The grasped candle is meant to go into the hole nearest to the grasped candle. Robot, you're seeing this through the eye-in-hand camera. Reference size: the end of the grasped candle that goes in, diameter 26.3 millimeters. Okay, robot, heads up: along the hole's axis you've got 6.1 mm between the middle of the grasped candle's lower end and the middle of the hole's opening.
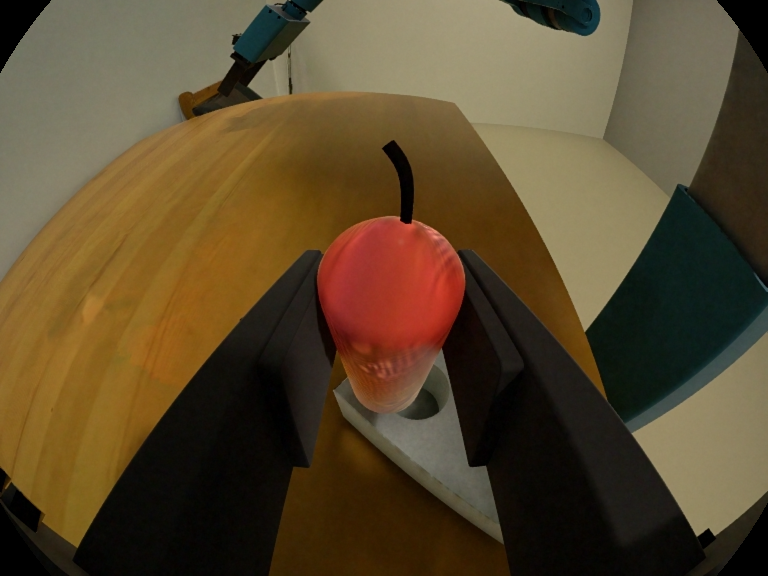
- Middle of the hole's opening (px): (416, 388)
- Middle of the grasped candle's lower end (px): (386, 380)
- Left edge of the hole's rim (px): (382, 384)
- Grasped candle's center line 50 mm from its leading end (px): (387, 324)
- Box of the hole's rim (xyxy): [382, 359, 449, 419]
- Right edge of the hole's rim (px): (449, 390)
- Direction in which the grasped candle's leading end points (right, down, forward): [0.00, 0.54, 0.84]
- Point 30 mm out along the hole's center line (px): (424, 350)
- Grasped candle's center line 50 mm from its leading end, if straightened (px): (386, 295)
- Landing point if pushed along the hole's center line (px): (386, 387)

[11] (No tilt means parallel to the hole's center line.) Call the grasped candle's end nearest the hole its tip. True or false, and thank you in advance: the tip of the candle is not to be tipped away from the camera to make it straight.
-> True

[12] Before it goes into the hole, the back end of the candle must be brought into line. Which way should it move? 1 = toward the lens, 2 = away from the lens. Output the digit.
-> 2

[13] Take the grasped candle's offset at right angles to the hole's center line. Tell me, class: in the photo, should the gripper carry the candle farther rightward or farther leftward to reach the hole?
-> It should carry it farther rightward.

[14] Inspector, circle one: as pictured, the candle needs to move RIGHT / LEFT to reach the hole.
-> Right

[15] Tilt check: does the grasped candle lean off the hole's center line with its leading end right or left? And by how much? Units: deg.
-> Left, 1 degree
